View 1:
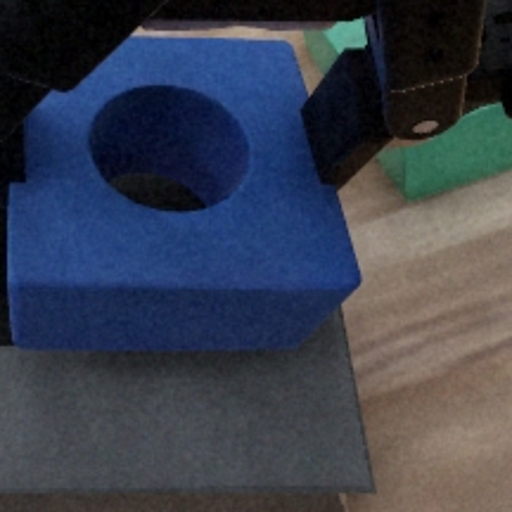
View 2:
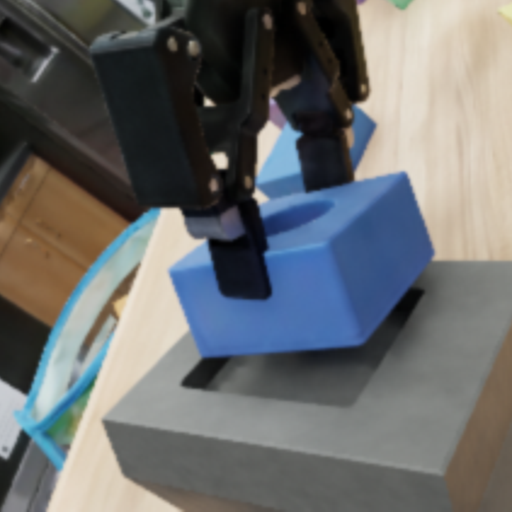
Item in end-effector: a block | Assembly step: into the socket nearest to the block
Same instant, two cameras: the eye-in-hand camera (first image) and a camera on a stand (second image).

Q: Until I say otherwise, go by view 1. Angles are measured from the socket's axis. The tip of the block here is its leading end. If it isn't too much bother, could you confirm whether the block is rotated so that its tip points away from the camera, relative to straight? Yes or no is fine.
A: No
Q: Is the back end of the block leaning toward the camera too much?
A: No
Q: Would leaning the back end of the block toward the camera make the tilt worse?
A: No
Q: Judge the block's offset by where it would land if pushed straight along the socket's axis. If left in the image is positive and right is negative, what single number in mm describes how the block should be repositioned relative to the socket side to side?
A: +8.6 mm
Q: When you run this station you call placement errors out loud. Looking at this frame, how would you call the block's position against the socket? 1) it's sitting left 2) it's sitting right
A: 2
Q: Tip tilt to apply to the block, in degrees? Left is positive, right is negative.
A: -3.1°
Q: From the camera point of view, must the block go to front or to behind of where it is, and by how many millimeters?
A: To behind, 5.2 mm
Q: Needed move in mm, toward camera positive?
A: -5.2 mm
